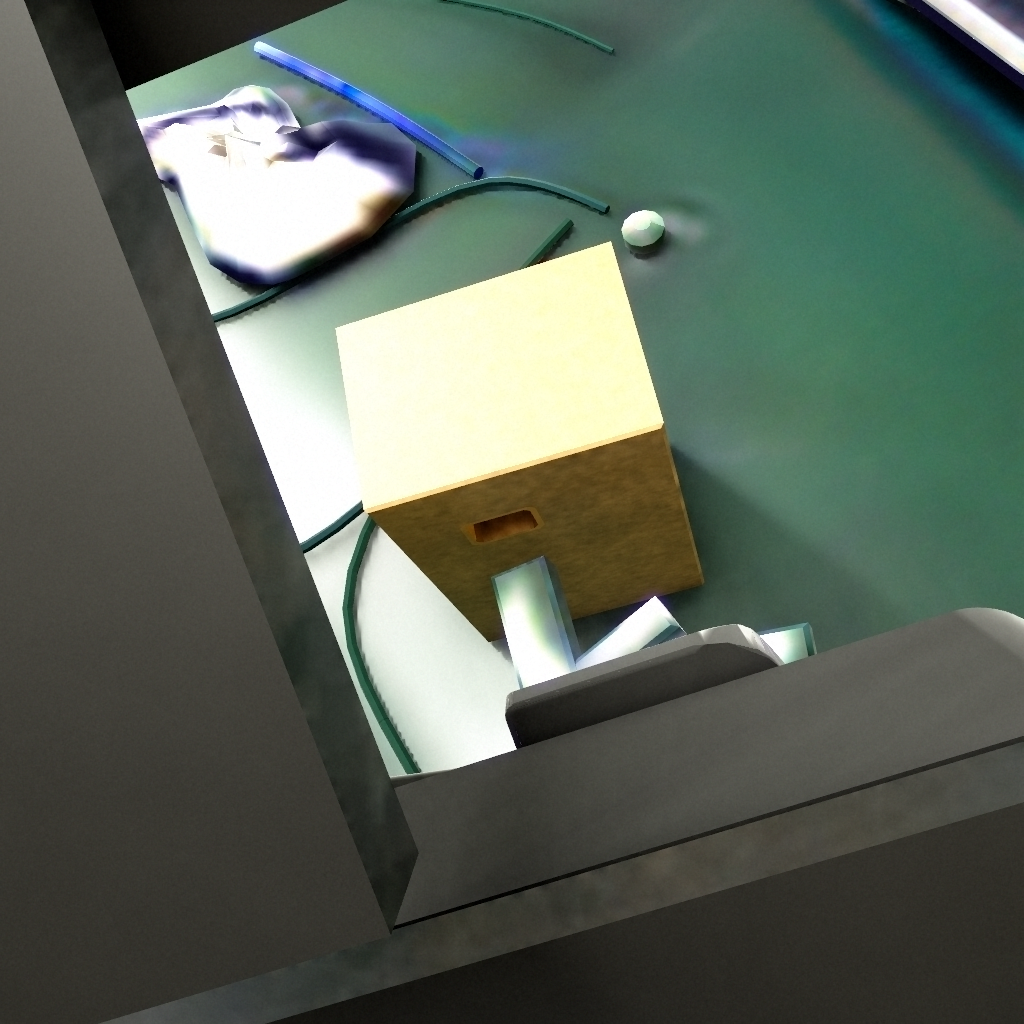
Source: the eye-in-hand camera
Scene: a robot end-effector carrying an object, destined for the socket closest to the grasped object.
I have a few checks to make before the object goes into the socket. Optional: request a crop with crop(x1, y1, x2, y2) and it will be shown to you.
crop(360, 450, 630, 720)
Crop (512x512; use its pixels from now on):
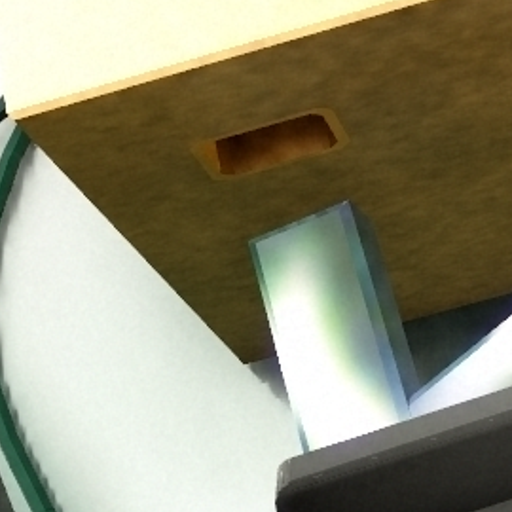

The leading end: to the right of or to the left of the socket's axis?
right

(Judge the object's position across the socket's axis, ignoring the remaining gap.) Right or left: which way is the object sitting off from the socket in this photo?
right

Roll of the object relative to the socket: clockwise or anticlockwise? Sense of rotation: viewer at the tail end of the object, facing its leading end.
anticlockwise

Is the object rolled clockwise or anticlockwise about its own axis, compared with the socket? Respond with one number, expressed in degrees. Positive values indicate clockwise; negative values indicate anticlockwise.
-9
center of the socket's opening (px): (271, 145)
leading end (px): (310, 227)
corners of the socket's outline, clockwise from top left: (199, 145), (320, 110), (340, 145), (224, 178)
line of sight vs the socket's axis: 66 deg
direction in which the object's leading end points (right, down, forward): [-0.19, -0.88, 0.44]
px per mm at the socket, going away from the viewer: 4.9

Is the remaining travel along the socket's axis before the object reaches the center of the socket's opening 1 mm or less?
no
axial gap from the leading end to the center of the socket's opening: 7.7 mm
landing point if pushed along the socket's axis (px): (292, 143)
